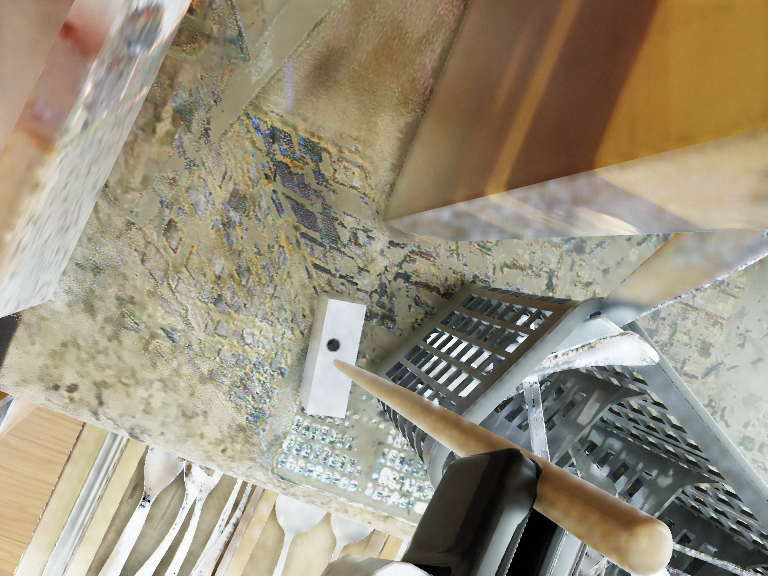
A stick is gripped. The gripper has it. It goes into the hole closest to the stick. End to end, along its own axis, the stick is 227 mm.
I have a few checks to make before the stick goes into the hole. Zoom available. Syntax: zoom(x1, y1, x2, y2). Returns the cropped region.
zoom(290, 300, 390, 400)
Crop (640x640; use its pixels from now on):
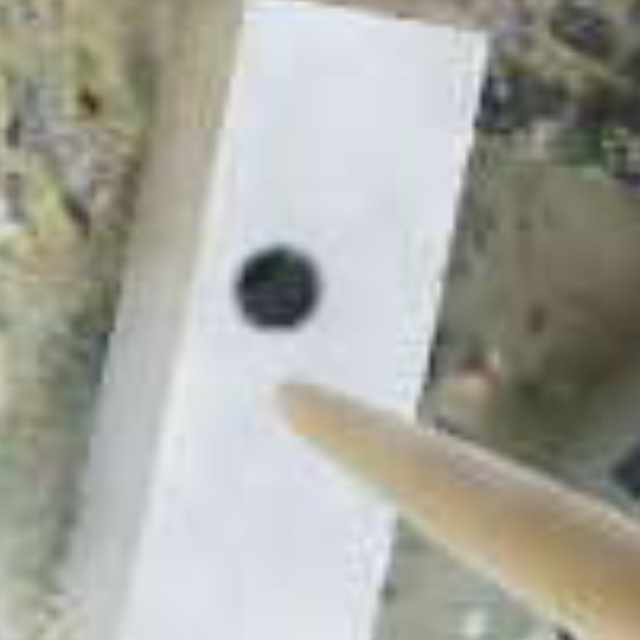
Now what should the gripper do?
Swing the stick's tail end 2 degrees left and 4 degrees down in the image, pivoting on its leading end. Move the stick 2.7 mm right and 3.1 mm up in the image. Then push it straight in.
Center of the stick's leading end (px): (293, 399)
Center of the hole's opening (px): (277, 289)
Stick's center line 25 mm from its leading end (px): (362, 441)
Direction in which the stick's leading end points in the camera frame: [-0.24, 0.00, 0.97]
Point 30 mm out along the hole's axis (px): (336, 358)
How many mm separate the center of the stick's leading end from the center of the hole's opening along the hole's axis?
Unclear when looking along the axis: roughly 17 to 51 mm. A look from the side would settle it.
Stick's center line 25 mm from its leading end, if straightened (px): (347, 470)
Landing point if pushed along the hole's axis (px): (242, 331)
